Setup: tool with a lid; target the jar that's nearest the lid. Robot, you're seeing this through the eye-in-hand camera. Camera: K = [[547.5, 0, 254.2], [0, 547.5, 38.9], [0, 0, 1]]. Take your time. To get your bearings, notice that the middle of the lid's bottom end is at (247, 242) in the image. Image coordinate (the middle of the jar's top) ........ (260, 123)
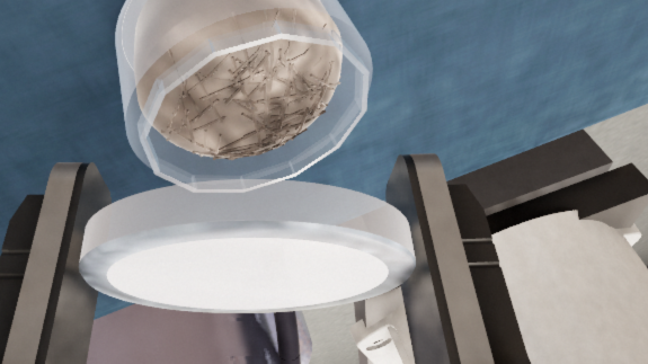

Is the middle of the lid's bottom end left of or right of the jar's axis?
left

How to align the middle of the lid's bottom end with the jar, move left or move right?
right

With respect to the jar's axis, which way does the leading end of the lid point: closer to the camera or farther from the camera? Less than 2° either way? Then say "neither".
closer

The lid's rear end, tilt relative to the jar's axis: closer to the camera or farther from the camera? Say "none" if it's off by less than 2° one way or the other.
farther

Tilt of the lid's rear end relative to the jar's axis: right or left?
left

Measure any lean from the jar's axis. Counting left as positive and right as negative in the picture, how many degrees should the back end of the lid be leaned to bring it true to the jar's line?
-16.6°
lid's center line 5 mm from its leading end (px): (248, 269)
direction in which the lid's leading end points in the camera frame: [-0.01, -0.80, 0.60]

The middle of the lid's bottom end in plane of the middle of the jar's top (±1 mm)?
no
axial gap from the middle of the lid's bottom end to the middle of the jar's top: 26.6 mm
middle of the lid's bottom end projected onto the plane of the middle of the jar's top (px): (216, 135)
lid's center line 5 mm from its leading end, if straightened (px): (255, 266)
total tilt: 18.2°
